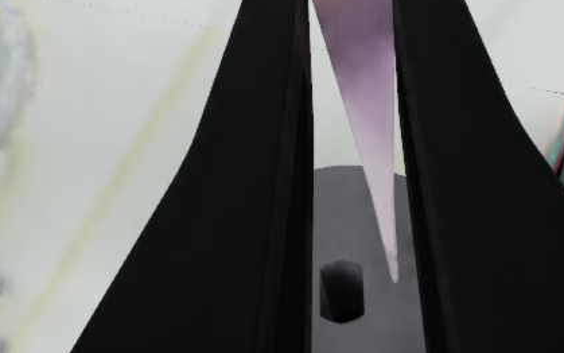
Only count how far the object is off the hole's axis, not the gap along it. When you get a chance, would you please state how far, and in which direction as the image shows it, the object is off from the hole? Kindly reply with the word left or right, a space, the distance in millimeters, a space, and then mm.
right 9 mm
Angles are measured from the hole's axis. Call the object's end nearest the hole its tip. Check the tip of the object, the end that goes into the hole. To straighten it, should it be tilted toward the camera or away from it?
Away from it
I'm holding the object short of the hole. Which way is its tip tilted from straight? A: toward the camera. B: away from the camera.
A
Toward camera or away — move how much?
2 mm toward the camera.
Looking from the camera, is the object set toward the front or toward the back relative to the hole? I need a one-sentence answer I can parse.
It is set toward the back.
